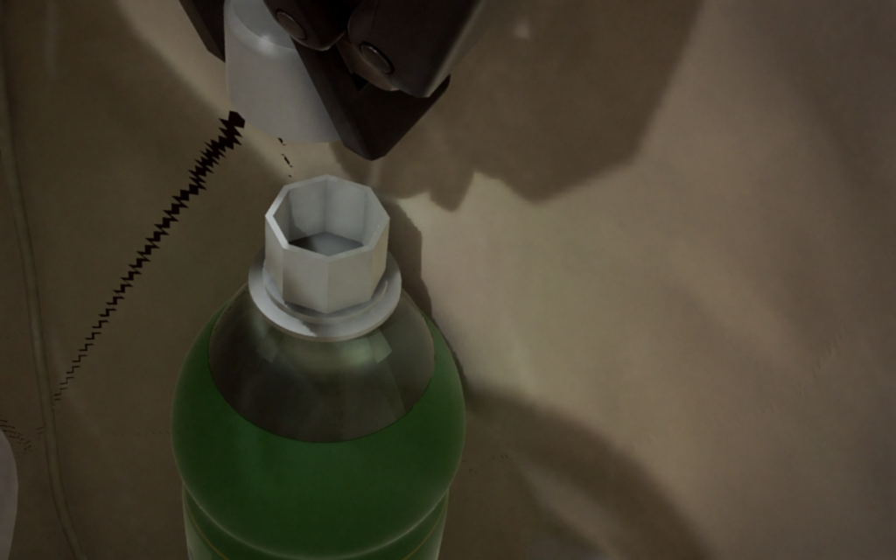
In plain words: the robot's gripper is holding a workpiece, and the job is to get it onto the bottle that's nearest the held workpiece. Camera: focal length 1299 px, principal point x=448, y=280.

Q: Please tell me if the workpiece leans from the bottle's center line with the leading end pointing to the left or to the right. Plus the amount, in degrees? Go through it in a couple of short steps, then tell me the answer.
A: Leading end at x=311, y=84
10 mm back along its center line: x=312, y=40
If it were straight, that would be at x=312, y=39
The difference has a component of 0.0 px to the right
At about 5.82 px/mm, that's 0.0 / 5.82 = 0.0 mm
Its upper end leans asin(0.0 / 10) = 0° that way
=> 0°

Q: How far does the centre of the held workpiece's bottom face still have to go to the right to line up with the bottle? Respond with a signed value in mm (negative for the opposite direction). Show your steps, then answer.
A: Leading end at x=311, y=84, bottle at x=328, y=216
Gap along the axis ≈ 34.7 mm
Pushed straight on, it lands at x=307, y=221
Its miss has a component of 20.5 px to the left
Scale that way ≈ 5.05 px/mm
Offset = 20.5 / 5.05 = 4.1 mm
=> +4.1

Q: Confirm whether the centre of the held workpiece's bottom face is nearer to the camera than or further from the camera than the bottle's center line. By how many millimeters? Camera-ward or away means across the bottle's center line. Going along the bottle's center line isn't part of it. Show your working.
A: Leading end at x=311, y=84, bottle at x=328, y=216
Gap along the axis ≈ 34.7 mm
Pushed straight on, it lands at x=307, y=221
Its miss has a component of 5.6 px nearer to the camera
Scale that way ≈ 3.58 px/mm
Offset = 5.6 / 3.58 = 1.6 mm
=> 1.6 mm nearer

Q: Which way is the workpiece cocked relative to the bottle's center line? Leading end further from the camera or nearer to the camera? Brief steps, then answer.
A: Leading end at x=311, y=84
10 mm back along its center line: x=312, y=40
If it were straight, that would be at x=312, y=39
The difference has a component of 1.0 px nearer to the camera
At about 3.59 px/mm, that's 1.0 / 3.59 = 0.3 mm
Its upper end leans asin(0.3 / 10) = 2° that way, so its leading end points further from the camera
=> further

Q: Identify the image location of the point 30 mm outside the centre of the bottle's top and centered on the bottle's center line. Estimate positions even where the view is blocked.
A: x=333, y=100
